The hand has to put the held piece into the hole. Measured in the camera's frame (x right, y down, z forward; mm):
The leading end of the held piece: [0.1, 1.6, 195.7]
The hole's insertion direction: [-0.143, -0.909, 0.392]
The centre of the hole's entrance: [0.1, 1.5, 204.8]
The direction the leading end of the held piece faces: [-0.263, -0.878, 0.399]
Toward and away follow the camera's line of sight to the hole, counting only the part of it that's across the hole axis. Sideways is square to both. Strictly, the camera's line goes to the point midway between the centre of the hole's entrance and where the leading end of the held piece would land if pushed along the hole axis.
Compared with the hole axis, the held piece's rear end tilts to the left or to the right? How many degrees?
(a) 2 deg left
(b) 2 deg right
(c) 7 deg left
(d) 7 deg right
d

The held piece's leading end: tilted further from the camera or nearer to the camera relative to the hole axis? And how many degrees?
Further, 1 deg

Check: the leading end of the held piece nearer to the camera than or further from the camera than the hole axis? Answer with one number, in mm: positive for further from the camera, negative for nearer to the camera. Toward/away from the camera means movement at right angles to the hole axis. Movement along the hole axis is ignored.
-8
